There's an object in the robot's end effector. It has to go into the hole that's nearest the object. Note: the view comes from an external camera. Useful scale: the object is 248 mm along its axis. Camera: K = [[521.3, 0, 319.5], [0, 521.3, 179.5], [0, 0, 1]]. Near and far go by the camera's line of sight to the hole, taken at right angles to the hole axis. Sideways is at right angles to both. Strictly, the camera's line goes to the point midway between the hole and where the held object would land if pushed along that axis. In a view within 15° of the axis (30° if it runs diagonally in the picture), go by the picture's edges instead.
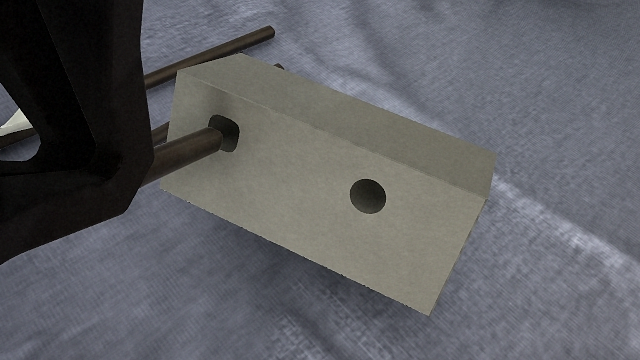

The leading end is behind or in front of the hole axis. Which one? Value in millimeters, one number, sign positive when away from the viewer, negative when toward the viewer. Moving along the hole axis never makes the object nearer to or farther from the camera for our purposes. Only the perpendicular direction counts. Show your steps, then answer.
Leading end at (213, 138), hole at (222, 133)
Gap along the axis ≈ 1.3 mm
Pushed straight in, it lands at (216, 137)
Its miss has a component of 7.6 px away from the viewer
Scale that way ≈ 2.93 px/mm
Offset = 7.6 / 2.93 = 2.6 mm
Answer: 2.6

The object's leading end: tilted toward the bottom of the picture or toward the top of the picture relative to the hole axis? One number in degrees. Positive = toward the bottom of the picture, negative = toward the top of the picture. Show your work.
Leading end at (213, 138)
20 mm back along its center line: (171, 156)
If it were straight, that would be at (170, 161)
The difference has a component of 3.5 px toward the top of the picture
At about 4.15 px/mm, that's 3.5 / 4.15 = 0.8 mm
Its back end leans asin(0.8 / 20) = 2° that way, so its leading end points toward the bottom of the picture
Answer: 2

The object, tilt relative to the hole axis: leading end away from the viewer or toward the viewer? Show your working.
If it were straight, the object would be seen about 36° from end-on
It's seen about 34° from end-on
Its back end leans 36 - 34 = 2° toward the viewer, so its leading end points away from the viewer
Answer: away
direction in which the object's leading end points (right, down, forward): [0.33, -0.29, 0.90]
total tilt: 4 degrees
